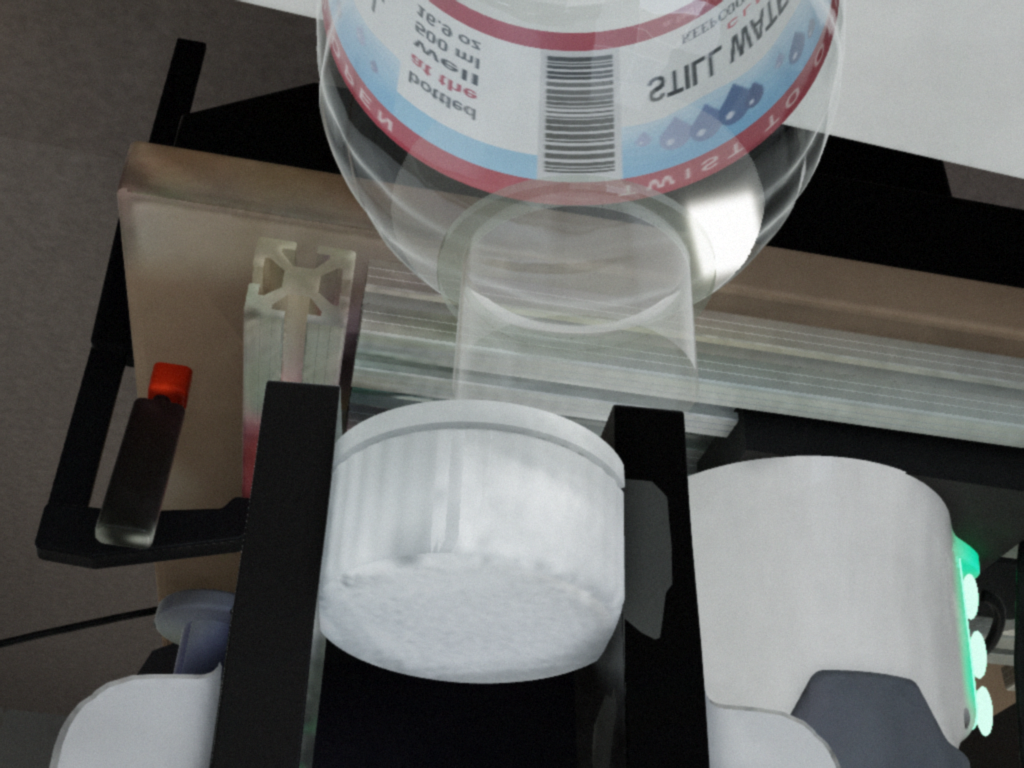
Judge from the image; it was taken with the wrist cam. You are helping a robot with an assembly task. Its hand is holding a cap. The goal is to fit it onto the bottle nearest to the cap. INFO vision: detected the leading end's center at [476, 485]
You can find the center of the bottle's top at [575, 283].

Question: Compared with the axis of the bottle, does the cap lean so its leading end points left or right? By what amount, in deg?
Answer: 0°
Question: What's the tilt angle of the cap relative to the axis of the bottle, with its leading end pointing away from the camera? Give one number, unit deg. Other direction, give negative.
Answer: 1
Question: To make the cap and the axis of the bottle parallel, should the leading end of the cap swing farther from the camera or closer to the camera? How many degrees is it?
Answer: 1° closer
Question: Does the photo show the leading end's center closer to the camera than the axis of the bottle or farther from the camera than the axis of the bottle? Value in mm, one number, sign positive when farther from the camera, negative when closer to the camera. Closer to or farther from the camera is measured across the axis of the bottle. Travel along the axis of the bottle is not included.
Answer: -1
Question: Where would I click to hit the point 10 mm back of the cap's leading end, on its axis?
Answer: [470, 582]
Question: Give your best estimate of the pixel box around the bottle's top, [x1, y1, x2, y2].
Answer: [435, 185, 715, 363]
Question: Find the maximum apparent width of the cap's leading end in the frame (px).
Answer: 302
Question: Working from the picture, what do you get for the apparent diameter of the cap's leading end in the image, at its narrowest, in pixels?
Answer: 154
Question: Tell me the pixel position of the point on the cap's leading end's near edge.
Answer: [473, 399]
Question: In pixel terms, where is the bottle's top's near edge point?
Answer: [583, 185]
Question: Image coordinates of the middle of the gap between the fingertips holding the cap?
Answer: [470, 452]
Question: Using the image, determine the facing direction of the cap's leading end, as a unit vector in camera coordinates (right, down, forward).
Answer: [0.03, -0.82, 0.58]
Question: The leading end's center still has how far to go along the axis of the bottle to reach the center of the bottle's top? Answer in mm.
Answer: 25 mm
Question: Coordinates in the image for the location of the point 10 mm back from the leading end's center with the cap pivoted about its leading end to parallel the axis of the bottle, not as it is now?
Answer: [470, 583]
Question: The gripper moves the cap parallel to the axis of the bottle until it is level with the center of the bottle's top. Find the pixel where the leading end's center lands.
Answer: [489, 277]
